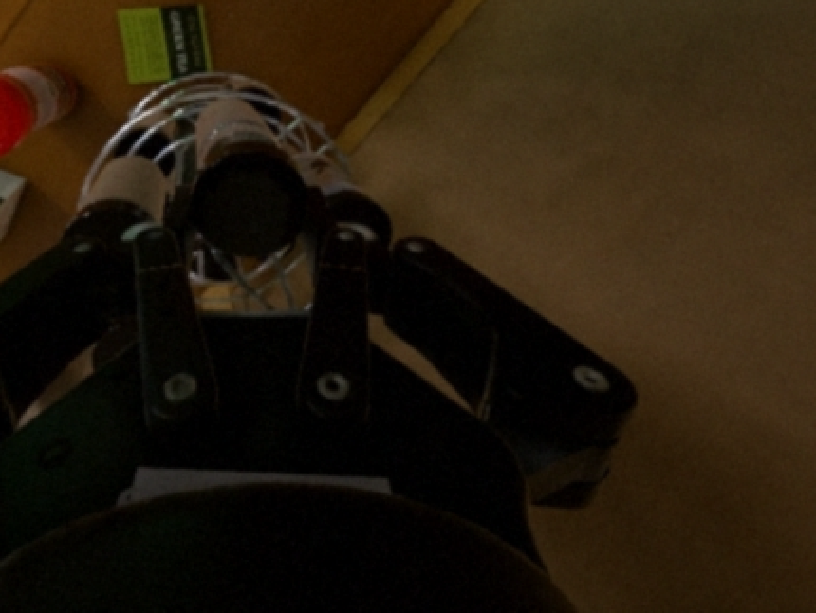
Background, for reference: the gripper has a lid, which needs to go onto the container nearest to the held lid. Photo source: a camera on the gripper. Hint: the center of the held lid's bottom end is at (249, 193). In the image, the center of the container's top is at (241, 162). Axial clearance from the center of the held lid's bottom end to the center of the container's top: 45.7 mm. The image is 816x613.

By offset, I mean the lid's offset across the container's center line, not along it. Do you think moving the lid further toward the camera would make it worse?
Yes
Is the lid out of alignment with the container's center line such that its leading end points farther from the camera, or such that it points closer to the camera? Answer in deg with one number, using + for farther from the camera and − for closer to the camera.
-3
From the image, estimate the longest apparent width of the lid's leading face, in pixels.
113 px
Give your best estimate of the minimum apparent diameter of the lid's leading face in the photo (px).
100 px
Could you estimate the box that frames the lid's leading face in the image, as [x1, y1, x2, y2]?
[193, 140, 305, 241]
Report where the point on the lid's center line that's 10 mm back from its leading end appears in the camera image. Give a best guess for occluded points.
(250, 205)
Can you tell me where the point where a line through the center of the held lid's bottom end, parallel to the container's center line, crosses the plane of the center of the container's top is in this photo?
(238, 159)
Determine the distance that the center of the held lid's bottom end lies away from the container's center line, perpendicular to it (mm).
3 mm
